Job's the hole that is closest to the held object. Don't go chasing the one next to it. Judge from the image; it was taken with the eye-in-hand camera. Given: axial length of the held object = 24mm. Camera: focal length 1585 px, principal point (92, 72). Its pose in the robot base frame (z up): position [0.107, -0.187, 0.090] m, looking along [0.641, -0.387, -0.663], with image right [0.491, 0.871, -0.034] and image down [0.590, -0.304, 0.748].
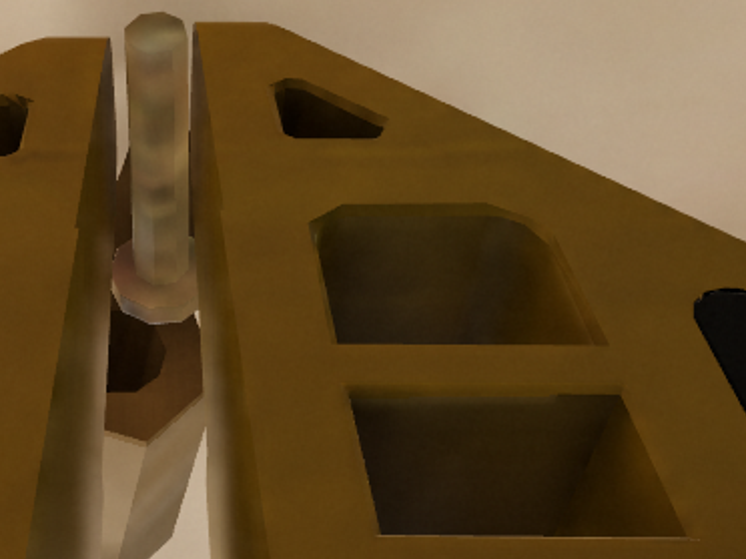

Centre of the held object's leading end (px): (161, 286)
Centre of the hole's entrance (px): (117, 350)
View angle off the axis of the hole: 32°
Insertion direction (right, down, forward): [-0.10, 0.66, 0.75]
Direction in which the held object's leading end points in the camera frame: [0.04, 0.74, 0.67]
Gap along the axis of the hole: 17.4 mm
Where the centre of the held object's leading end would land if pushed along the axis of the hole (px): (132, 413)

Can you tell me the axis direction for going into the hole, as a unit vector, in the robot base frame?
[0.82, -0.57, 0.00]

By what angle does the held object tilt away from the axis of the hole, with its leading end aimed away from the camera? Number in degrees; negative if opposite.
-5

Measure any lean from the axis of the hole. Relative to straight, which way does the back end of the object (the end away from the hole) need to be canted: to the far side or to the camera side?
Camera side

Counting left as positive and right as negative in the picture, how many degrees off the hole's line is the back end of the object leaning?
9°

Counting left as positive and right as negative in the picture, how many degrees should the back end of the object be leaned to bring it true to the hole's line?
-9°

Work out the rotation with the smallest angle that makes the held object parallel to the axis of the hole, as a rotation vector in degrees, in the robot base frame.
[3, 5, -8]

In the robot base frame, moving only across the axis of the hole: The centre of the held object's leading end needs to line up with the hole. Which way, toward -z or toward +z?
-z

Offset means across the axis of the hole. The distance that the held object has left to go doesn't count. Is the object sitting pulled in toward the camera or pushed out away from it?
Pulled in toward the camera, 5.1 mm.

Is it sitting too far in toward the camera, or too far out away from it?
Too far in toward the camera
